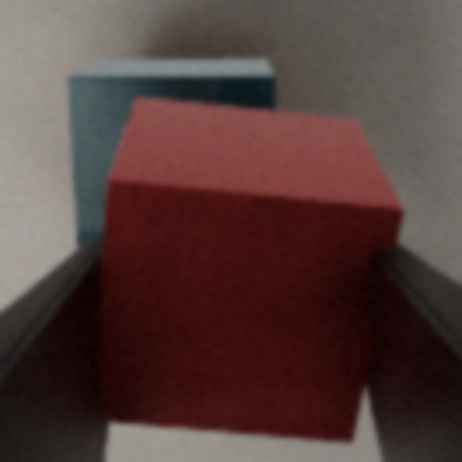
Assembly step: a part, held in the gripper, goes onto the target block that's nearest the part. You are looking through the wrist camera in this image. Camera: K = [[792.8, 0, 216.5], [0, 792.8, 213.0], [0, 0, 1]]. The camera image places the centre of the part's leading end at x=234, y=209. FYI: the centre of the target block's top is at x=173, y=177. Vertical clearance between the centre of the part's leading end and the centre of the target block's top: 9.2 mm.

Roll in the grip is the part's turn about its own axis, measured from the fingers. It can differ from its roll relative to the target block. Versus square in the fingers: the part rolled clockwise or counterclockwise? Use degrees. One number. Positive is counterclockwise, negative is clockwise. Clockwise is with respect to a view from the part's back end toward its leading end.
-10.3
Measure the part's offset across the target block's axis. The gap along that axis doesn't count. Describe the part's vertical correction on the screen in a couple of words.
Move it up
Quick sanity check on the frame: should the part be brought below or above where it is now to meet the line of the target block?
Above
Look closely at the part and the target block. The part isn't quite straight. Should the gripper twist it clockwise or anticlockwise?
anticlockwise
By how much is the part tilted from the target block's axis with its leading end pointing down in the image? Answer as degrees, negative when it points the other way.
-8.7
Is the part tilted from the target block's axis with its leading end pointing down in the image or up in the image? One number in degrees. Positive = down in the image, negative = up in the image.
-8.7
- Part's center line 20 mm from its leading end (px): x=236, y=258
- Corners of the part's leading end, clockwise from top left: x=135, y=95, x=357, y=118, x=322, y=309, x=122, y=290
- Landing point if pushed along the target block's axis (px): x=233, y=196
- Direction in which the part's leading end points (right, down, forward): [0.00, -0.41, 0.91]
